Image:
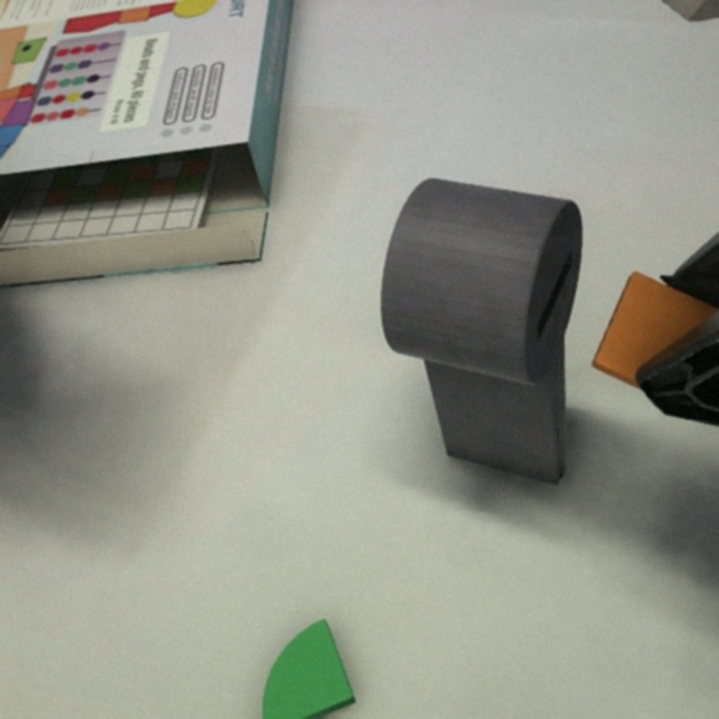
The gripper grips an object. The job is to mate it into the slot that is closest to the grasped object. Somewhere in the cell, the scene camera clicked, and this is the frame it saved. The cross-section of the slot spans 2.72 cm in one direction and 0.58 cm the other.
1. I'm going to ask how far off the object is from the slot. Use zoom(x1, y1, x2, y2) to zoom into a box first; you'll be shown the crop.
zoom(450, 190, 700, 440)
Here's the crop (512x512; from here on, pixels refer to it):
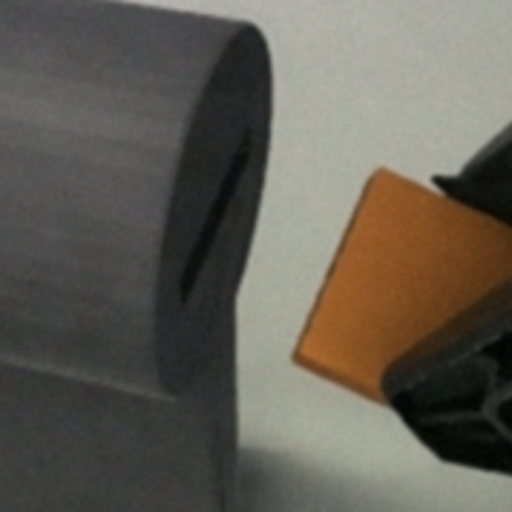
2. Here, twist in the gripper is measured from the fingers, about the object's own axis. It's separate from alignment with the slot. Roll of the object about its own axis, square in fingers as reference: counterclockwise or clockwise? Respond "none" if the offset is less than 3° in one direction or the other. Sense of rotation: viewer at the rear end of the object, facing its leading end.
Counterclockwise
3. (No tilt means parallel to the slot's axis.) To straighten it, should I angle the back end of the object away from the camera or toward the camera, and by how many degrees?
Toward the camera, 18 degrees
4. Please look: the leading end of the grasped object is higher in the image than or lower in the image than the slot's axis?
Lower
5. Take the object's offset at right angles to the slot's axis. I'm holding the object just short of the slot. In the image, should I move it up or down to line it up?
up
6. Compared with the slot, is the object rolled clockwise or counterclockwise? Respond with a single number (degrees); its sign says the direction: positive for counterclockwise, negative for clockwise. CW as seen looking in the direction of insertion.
17
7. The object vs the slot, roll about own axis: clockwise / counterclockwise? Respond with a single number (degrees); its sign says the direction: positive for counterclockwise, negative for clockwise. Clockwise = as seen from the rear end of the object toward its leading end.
17
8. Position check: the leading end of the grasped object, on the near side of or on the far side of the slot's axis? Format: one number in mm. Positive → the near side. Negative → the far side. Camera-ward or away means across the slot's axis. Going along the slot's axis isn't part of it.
2.2
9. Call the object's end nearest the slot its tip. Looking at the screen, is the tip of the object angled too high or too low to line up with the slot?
Too high
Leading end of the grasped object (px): (333, 262)
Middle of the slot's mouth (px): (216, 214)
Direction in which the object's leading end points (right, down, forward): [-0.90, -0.43, 0.07]
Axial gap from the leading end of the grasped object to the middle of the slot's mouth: 15.3 mm
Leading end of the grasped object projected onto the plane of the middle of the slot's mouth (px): (207, 237)
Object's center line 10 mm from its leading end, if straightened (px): (419, 280)
